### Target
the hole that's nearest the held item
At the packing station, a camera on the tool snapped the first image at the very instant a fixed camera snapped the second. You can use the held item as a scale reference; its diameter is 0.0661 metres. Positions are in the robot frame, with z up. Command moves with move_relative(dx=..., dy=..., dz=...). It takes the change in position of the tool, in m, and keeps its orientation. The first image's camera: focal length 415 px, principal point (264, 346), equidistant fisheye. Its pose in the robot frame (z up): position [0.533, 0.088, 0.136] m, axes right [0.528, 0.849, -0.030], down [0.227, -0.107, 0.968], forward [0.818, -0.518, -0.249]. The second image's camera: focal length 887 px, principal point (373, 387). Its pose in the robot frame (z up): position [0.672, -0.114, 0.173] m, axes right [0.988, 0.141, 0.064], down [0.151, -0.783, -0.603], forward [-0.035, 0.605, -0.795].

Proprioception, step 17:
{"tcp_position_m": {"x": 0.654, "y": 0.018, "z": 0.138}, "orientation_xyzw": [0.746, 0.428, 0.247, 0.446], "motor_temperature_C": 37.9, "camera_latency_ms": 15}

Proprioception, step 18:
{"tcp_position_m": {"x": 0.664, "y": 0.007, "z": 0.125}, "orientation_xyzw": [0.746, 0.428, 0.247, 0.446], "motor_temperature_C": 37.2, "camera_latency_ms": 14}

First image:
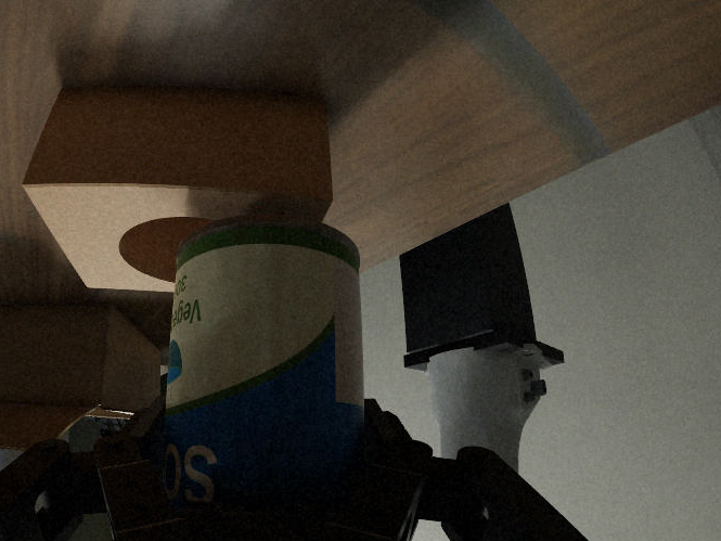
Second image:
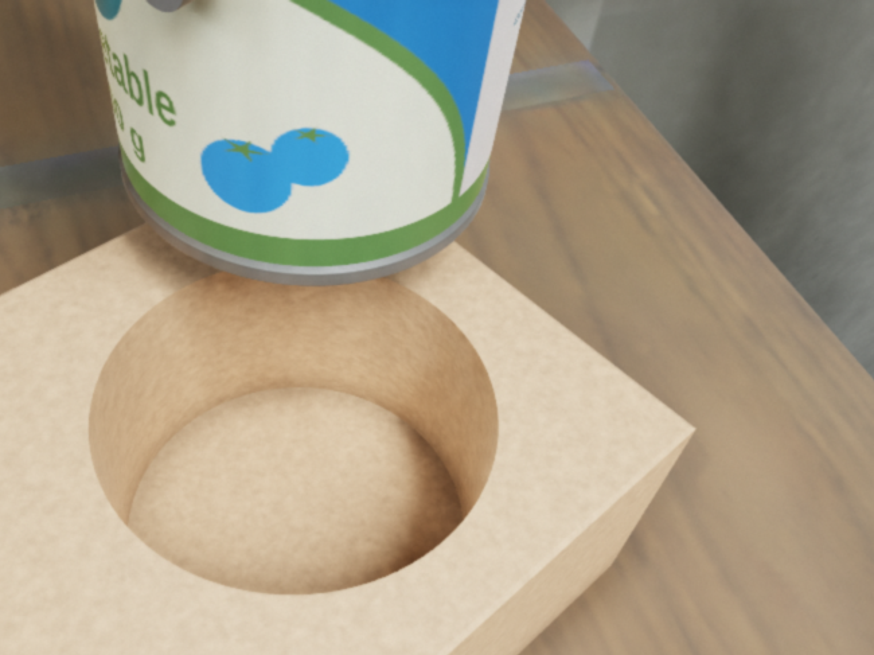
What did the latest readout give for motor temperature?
37.2 C
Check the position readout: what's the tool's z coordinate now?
0.125
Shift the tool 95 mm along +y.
move_relative(dx=0.000, dy=0.095, dz=0.000)
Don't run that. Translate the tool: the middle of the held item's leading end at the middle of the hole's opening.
move_relative(dx=0.007, dy=-0.044, dz=-0.016)
